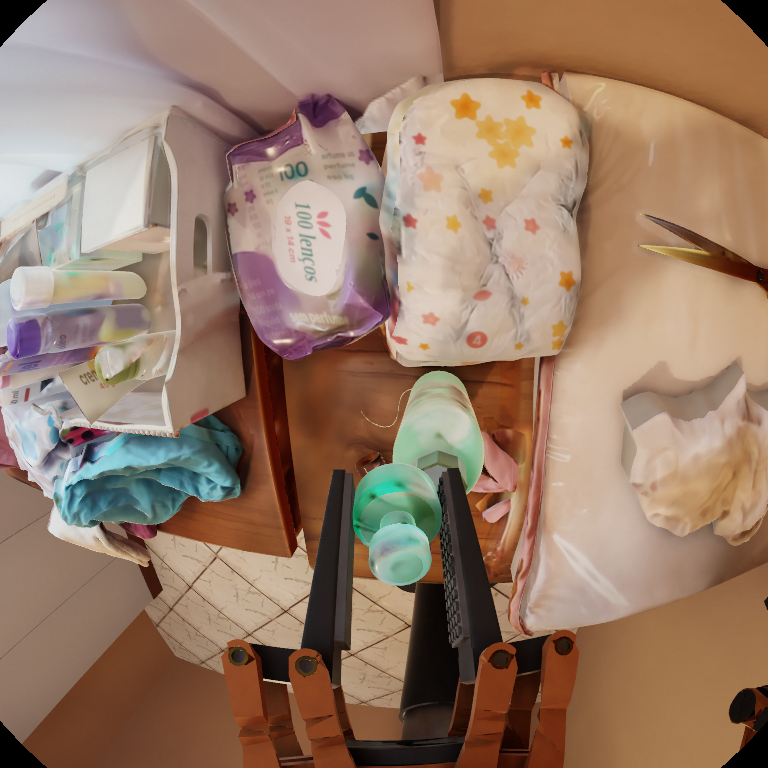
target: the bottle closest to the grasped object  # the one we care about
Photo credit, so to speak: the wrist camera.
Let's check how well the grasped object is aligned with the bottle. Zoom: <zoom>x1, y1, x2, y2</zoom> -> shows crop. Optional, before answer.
<zoom>310, 340, 560, 590</zoom>
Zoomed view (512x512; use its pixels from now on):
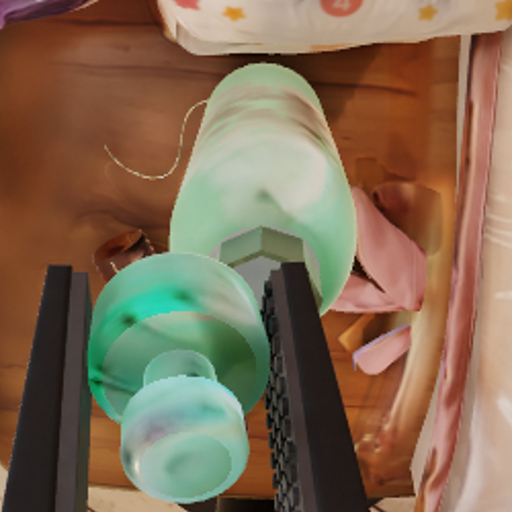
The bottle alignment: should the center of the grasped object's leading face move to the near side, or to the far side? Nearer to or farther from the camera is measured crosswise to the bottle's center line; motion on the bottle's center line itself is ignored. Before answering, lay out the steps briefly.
Leading end at x=175, y=326, bottle at x=262, y=303
Gap along the axis ≈ 26.3 mm
Pushed straight on, it lands at x=189, y=268
Its miss has a component of 27.4 px to the near side
Scale that way ≈ 3.75 px/mm
Offset = 27.4 / 3.75 = 7.3 mm
Answer: far side
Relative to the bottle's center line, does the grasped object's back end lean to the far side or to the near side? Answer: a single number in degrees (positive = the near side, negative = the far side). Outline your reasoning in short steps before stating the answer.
Leading end at x=175, y=326
30 mm back along its center line: x=182, y=418
If it were straight, that would be at x=153, y=417
The difference has a component of 2.2 px to the near side
At about 4.63 px/mm, that's 2.2 / 4.63 = 0.5 mm
Its back end leans asin(0.5 / 30) = 1° that way, so its leading end points to the far side
Answer: 1
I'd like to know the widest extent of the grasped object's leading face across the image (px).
168
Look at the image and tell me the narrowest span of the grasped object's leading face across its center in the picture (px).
142
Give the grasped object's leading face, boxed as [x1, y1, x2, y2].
[91, 250, 259, 393]
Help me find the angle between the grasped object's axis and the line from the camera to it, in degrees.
31
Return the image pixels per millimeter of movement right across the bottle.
4.2
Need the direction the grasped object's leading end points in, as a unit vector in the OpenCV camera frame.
[-0.01, -0.21, 0.98]
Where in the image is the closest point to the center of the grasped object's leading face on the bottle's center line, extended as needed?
x=261, y=365
